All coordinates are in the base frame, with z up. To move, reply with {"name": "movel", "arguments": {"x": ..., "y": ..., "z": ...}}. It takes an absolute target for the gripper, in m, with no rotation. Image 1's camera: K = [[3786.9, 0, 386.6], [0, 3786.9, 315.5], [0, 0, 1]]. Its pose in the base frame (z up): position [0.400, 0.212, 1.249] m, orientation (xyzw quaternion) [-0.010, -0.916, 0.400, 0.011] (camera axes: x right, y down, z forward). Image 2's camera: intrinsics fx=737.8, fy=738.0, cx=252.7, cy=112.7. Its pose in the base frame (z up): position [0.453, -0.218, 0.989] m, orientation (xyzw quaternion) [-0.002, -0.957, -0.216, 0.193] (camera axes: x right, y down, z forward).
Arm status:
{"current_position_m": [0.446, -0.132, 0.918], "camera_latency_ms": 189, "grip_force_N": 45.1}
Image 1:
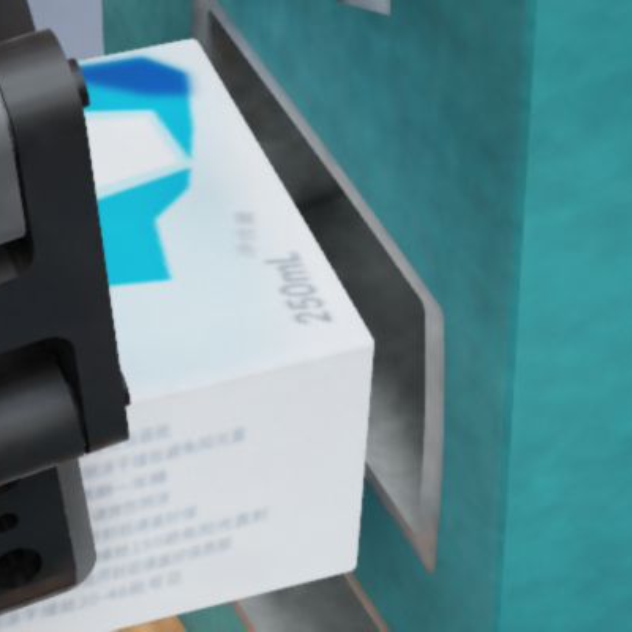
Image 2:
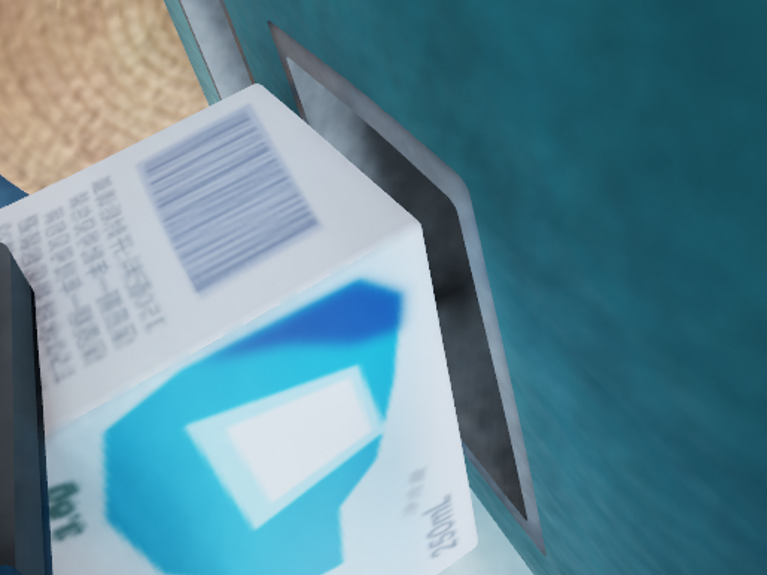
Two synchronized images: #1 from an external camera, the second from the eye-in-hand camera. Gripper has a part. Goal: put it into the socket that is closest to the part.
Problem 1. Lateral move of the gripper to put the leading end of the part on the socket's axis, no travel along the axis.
{"name": "movel", "arguments": {"x": 0.447, "y": -0.134, "z": 0.919}}
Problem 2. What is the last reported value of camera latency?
189 ms
